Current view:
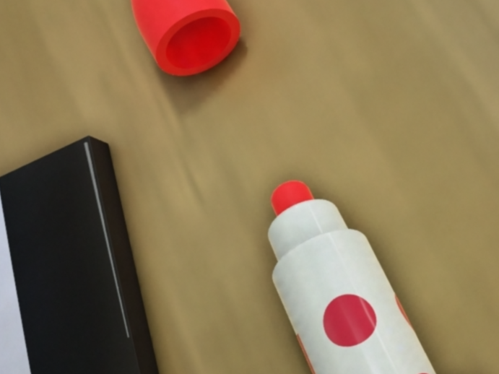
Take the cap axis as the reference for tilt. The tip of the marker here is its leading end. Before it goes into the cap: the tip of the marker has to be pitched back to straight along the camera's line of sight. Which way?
Toward the lens
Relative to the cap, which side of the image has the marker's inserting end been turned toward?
Right
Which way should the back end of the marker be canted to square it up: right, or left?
It should be canted right.
